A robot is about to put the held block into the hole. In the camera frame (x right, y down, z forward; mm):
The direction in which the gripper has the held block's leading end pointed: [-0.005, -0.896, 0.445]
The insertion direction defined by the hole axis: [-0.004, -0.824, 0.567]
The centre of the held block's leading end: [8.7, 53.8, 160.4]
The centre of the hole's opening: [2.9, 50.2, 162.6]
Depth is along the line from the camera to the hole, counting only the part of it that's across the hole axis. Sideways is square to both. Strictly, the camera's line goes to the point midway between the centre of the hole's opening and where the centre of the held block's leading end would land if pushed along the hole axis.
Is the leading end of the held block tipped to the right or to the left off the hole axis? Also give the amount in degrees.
0°
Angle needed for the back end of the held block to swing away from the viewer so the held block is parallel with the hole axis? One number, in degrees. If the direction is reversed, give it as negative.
-8
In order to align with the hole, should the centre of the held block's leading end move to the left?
yes
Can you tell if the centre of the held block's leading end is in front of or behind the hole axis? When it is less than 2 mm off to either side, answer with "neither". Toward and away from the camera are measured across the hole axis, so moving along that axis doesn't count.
neither
